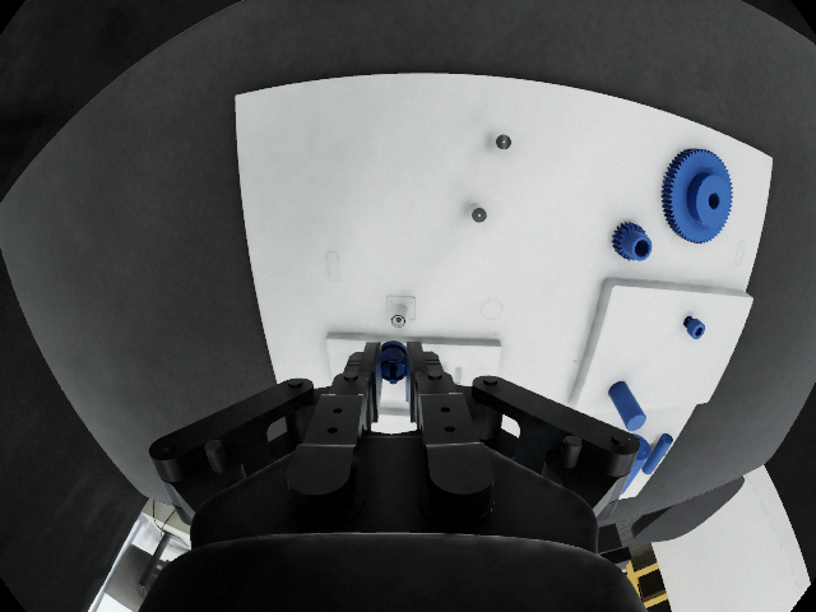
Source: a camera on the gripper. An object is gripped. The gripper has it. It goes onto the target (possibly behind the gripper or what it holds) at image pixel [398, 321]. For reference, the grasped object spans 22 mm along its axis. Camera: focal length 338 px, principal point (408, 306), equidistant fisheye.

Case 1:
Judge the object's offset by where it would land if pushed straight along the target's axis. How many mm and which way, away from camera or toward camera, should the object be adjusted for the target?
3.1 mm away from the camera.
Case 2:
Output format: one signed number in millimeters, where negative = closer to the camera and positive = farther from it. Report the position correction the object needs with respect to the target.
3.1
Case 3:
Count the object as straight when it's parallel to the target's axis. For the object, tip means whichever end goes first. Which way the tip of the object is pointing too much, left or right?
It points too much to the left.
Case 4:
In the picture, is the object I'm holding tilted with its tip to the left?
Yes
